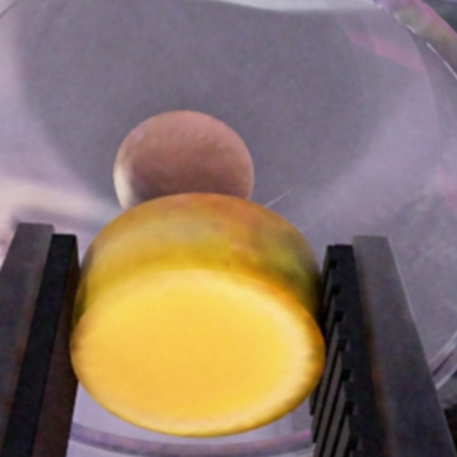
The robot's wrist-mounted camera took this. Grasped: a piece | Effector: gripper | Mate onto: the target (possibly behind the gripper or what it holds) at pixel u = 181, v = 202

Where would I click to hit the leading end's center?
[198, 284]
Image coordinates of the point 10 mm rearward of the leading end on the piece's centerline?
[194, 337]
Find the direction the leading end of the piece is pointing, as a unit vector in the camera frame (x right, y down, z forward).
[0.11, -0.69, 0.72]
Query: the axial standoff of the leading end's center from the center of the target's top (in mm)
29.2 mm
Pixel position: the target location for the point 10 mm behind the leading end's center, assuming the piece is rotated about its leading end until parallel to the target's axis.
[194, 336]
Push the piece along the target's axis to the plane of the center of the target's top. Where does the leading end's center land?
[207, 166]
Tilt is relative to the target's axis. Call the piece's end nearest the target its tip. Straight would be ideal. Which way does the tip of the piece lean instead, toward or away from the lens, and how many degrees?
Toward the lens, 1.8°
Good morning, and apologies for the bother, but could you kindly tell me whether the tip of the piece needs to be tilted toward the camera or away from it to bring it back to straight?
Away
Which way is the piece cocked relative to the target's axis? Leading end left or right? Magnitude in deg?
left, 0.3°
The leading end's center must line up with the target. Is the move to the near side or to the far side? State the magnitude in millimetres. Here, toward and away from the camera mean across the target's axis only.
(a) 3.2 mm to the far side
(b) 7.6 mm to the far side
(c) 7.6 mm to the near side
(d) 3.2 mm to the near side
b
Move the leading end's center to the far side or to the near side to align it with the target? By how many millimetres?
far side, 7.6 mm
